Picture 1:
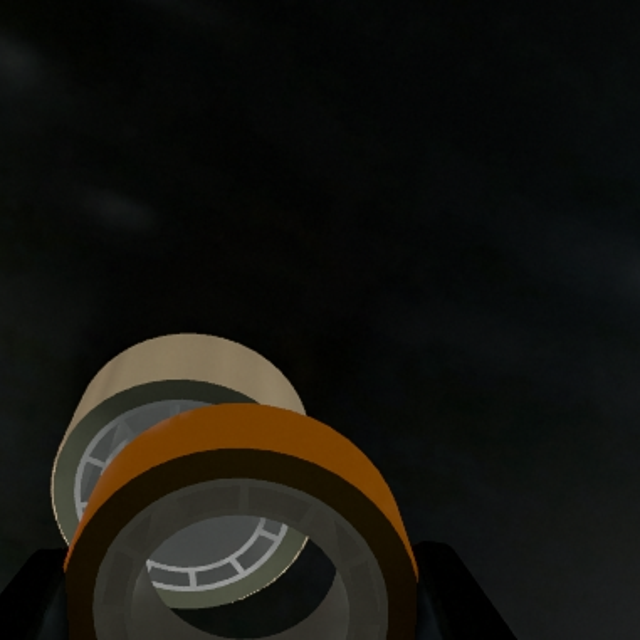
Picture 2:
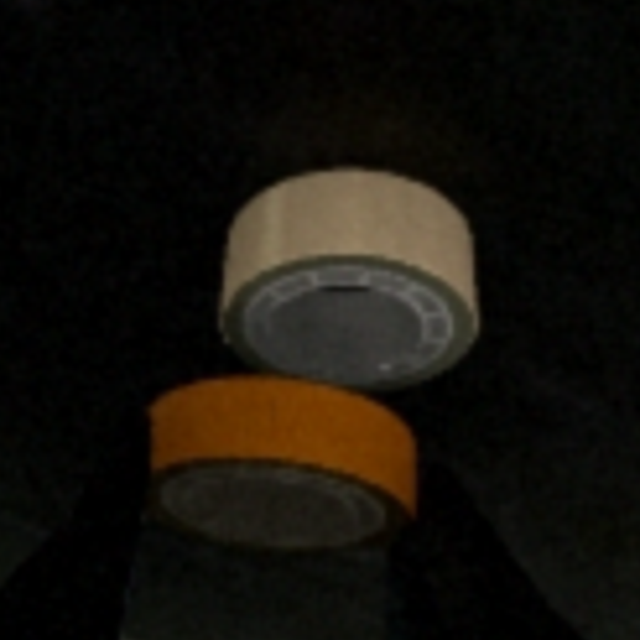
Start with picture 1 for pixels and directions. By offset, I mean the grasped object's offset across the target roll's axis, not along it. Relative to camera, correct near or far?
Far
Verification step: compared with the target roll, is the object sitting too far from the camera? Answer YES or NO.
NO
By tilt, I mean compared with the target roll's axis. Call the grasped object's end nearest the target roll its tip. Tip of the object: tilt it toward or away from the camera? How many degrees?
Toward, 5°
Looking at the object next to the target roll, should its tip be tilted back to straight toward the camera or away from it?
Its tip should be tilted back toward the camera.
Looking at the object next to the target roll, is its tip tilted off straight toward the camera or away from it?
Its tip is tilted off away from the camera.
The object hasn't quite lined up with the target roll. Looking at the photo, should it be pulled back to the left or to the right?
It should be pulled back to the left.
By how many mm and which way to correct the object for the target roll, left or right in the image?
9.1 mm left
